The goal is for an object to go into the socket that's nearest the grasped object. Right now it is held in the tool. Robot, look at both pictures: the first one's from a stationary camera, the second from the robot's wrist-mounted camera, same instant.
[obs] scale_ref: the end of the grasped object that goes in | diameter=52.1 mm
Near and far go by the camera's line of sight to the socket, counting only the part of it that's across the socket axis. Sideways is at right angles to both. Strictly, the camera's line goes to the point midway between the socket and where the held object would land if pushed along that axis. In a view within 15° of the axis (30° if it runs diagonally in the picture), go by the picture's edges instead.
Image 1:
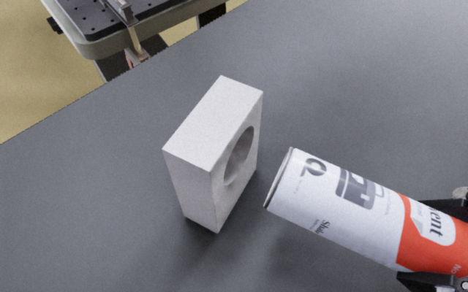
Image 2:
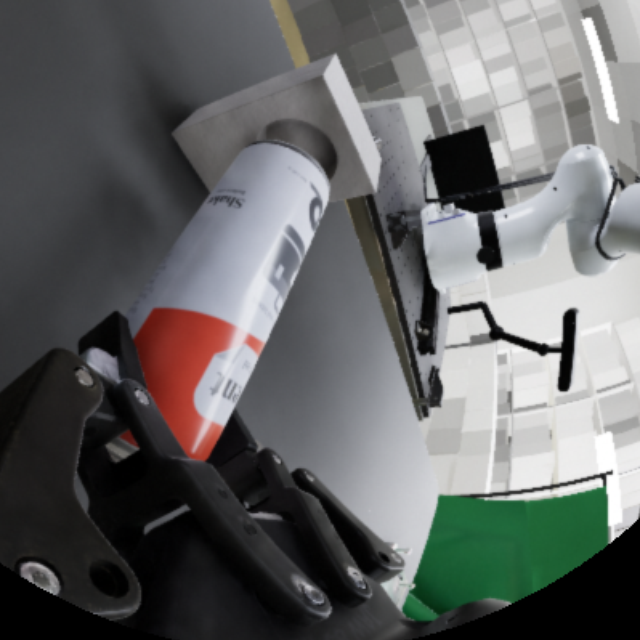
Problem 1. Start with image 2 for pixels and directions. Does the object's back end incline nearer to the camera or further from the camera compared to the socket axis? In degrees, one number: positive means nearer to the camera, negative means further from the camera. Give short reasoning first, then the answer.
If it were straight, the object would be seen about 42° from end-on
It's seen about 50° from end-on
Its back end leans 50 - 42 = 8° further from the camera, so its leading end points nearer to the camera
Final answer: -8

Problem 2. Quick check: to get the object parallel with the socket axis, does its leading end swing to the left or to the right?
left

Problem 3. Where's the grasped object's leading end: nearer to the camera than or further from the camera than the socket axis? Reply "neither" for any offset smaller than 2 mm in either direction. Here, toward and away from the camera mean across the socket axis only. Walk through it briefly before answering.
Image 2: leading end at (283, 178), socket at (295, 156)
Image 1: leading end at (276, 176), socket at (239, 155)
Let g be the gap along the axis, d the offset away from image 2's camera, and s the offset to the right in image 2
s ≈ -0.6 mm
In image 2 it looks 12.7 mm out along the axis: 0.62 g + 0.79 d = 12.7
In image 1 it looks 32.3 mm out along the axis: 0.97 g + 0.24 d - 0.05 s = 32.3
Solving: g = 36.3 mm, d = -12.5 mm
Final answer: nearer
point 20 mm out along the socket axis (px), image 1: (261, 165)
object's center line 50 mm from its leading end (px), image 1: (338, 205)
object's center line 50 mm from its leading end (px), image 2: (240, 253)
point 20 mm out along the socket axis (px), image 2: (285, 175)
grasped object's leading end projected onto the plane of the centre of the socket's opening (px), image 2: (301, 142)
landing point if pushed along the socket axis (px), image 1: (234, 157)
